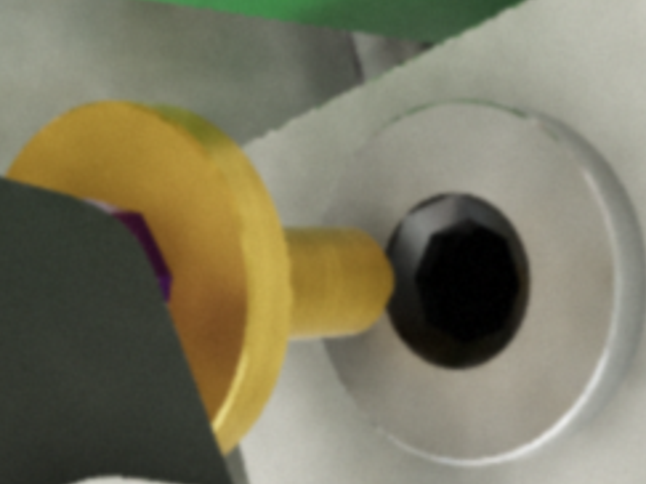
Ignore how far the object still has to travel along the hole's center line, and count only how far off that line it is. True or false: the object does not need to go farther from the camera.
True

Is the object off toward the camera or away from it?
away
